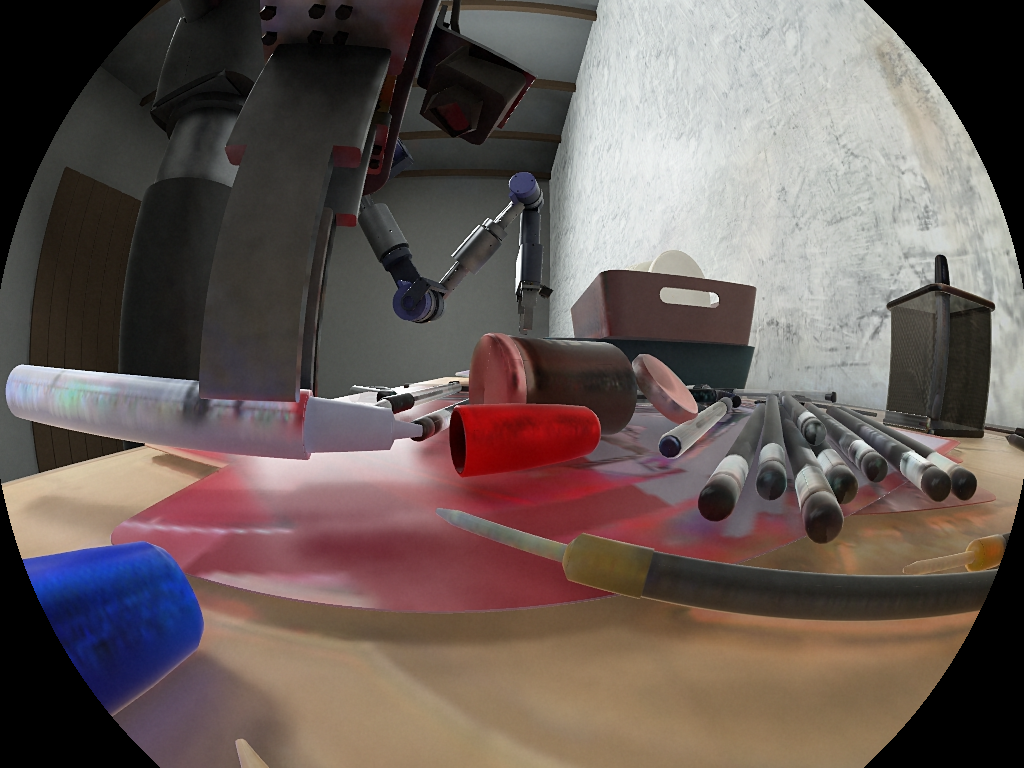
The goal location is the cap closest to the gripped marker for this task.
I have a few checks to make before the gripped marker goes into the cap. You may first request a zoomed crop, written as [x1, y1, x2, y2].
[250, 300, 530, 580]
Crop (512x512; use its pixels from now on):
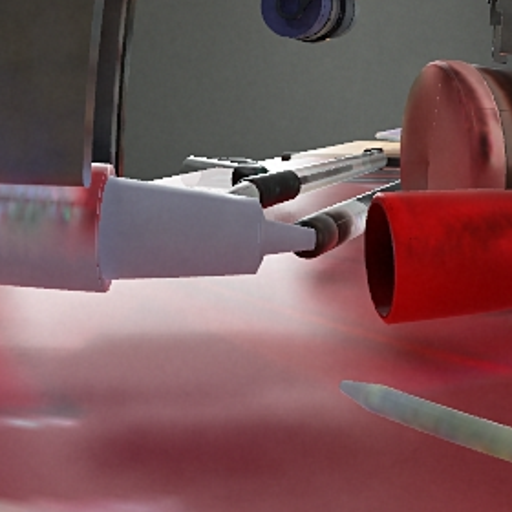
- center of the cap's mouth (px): (378, 258)
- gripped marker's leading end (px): (314, 239)
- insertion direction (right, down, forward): [0.92, -0.01, 0.40]
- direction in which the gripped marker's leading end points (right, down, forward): [0.92, 0.07, 0.38]
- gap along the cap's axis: 7.8 mm
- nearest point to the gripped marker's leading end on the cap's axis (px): (315, 262)
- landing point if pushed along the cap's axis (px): (377, 236)
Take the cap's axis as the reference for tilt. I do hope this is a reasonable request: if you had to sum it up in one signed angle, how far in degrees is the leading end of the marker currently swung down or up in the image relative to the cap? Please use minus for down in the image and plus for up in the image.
-4.8°
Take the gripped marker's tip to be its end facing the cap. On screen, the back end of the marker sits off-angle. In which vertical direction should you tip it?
Down
